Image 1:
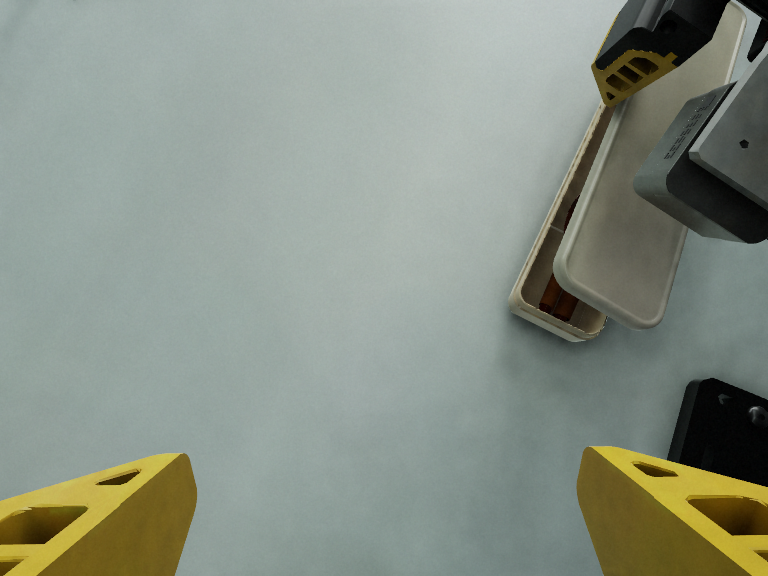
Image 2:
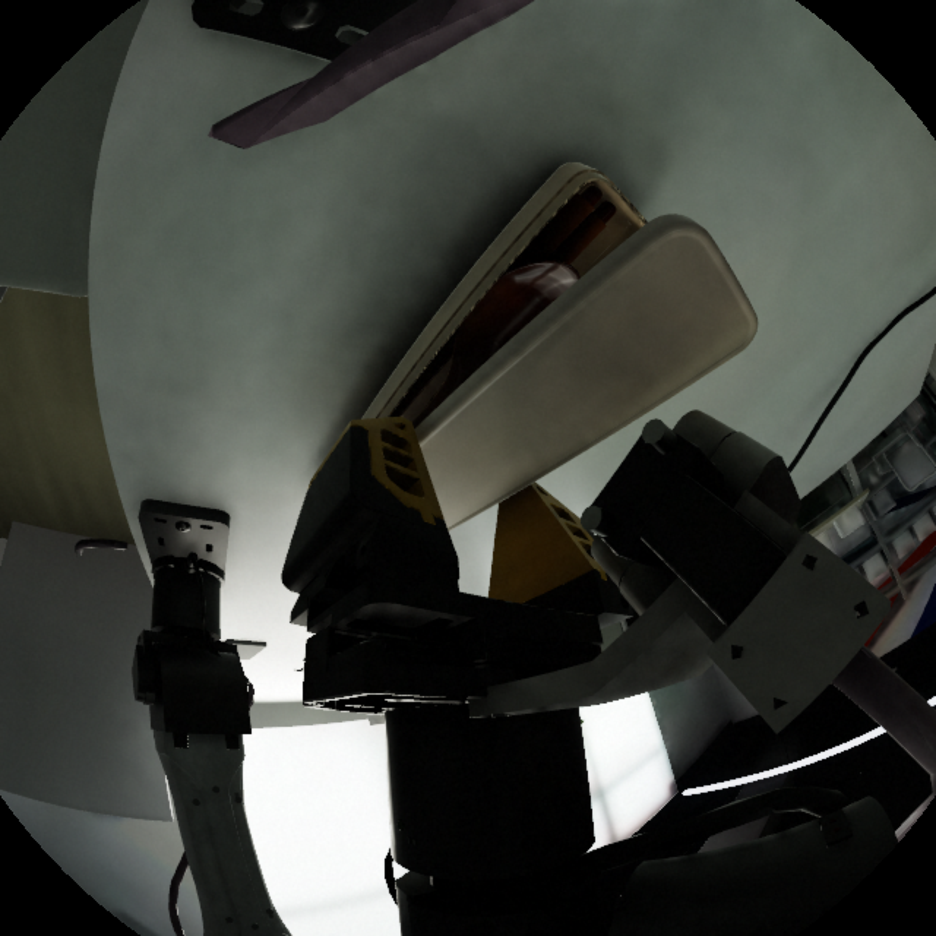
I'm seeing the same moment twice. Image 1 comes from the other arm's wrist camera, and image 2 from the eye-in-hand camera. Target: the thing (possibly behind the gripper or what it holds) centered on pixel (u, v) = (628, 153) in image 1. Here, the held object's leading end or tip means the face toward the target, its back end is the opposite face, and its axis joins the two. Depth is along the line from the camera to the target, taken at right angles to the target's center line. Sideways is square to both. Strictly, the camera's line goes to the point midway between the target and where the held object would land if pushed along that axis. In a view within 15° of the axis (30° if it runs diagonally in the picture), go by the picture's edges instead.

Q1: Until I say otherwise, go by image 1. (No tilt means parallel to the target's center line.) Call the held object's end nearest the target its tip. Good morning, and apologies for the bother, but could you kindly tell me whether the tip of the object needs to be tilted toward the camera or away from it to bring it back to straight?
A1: Away
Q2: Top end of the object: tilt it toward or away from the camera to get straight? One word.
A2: toward
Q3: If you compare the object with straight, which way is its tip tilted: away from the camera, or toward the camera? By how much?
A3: Toward the camera, 11 degrees
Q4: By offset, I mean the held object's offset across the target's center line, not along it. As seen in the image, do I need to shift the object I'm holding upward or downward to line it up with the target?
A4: upward
